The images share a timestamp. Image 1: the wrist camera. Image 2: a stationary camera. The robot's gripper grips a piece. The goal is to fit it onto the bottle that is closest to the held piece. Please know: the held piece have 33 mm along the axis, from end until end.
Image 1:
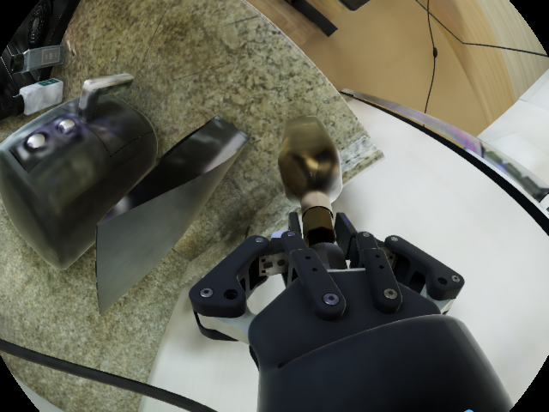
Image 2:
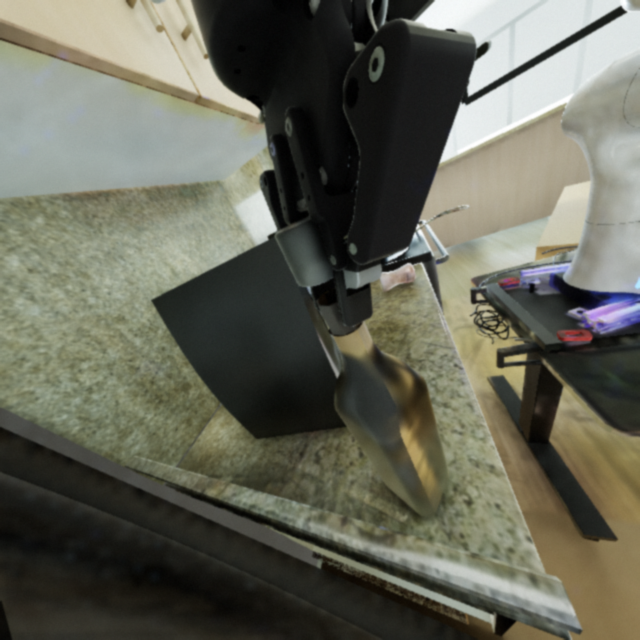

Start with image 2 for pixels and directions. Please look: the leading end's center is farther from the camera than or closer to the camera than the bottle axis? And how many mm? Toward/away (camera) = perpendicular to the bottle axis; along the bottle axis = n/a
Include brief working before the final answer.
Image 2: leading end at (320, 275), bottle at (332, 296)
Image 1: leading end at (321, 257), bottle at (320, 239)
Let g be the gap along the axis, d the offset away from image 2's camera, and s the offset to the right in image 2
s ≈ -1.5 mm
In image 2 it looks 15.4 mm out along the axis: 0.92 g + 0.4 d = 15.4
In image 1 it looks -0.3 mm across the axis (right is positive): -0.81 d + 0.59 s = -0.3
Solving: g = 17.1 mm, d = -0.7 mm
=> 0.7 mm closer
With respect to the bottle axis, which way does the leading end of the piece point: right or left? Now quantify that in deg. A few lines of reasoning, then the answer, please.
Leading end at (320, 275)
30 mm back along its center line: (300, 228)
If it were straight, that would be at (298, 228)
The difference has a component of 2.5 px right
At about 1.77 px/mm, that's 2.5 / 1.77 = 1.4 mm
Its back end leans asin(1.4 / 30) = 3° that way, so its leading end points left
=> 3° left
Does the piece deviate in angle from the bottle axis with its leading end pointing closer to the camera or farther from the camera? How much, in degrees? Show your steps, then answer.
If it were straight, the piece would be seen about 74° from end-on
It's seen about 71° from end-on
Its back end leans 74 - 71 = 3° closer to the camera, so its leading end points farther from the camera
=> 3° farther
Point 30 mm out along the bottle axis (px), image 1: (323, 270)
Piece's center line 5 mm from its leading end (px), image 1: (322, 262)
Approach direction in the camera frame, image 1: [0.08, -0.56, 0.83]
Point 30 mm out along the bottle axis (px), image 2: (313, 255)
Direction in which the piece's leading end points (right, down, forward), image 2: [0.37, 0.78, 0.51]
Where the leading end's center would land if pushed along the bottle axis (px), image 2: (330, 297)
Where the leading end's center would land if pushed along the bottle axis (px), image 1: (319, 241)
